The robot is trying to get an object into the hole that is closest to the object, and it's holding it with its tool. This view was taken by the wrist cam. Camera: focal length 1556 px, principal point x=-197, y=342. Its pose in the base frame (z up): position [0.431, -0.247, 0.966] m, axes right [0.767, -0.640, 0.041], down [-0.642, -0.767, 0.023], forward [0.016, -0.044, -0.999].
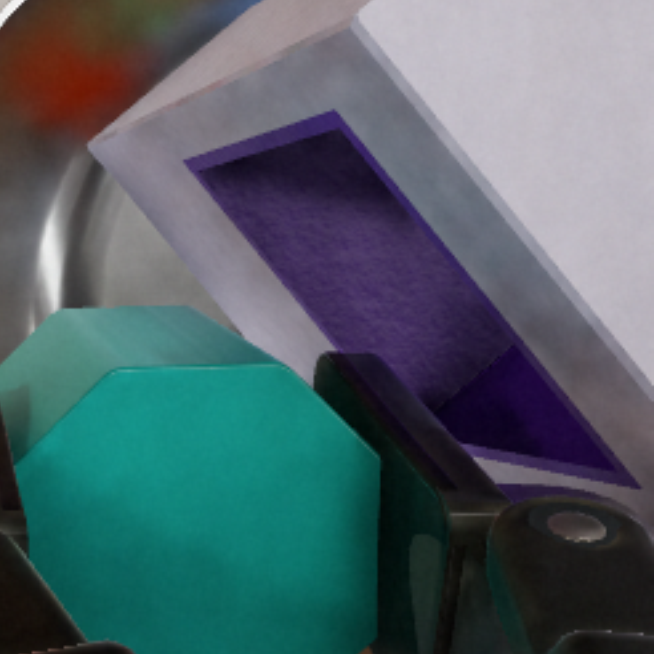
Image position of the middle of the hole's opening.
x=380, y=302

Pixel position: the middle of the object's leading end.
x=282, y=378

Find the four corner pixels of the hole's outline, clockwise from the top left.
x=196, y=171, x=339, y=127, x=618, y=472, x=411, y=433

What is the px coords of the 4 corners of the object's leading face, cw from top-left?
x=182, y=295, x=275, y=351, x=408, y=483, x=288, y=399

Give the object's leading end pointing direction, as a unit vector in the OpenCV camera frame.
[0.69, -0.71, -0.13]

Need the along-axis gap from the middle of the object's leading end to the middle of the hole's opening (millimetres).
13 mm

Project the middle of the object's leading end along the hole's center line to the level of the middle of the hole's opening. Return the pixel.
x=376, y=299

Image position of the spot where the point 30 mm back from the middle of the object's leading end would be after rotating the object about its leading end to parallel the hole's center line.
x=66, y=560

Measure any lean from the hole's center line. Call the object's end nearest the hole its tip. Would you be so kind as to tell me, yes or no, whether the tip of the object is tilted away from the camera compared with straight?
No

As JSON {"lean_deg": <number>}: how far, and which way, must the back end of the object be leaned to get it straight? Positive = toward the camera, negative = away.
{"lean_deg": 10}

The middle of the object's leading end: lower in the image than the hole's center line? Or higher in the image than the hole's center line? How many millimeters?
0 mm

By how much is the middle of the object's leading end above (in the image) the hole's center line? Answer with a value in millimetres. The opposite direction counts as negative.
0

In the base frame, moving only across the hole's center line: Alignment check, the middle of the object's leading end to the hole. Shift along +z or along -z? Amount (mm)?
0 mm

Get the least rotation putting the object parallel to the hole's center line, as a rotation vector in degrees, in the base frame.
[0, 8, -6]

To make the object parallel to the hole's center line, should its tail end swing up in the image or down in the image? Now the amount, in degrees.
Up, 4 deg

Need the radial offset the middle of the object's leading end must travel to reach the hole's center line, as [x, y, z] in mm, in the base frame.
[0.0, -0.4, 0.3]

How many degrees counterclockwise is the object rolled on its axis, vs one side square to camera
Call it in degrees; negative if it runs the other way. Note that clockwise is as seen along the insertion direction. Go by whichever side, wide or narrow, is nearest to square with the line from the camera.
-18

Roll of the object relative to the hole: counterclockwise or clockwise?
Clockwise

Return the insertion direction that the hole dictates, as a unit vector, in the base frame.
[1.00, 0.00, 0.00]

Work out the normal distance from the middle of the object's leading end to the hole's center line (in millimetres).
1 mm
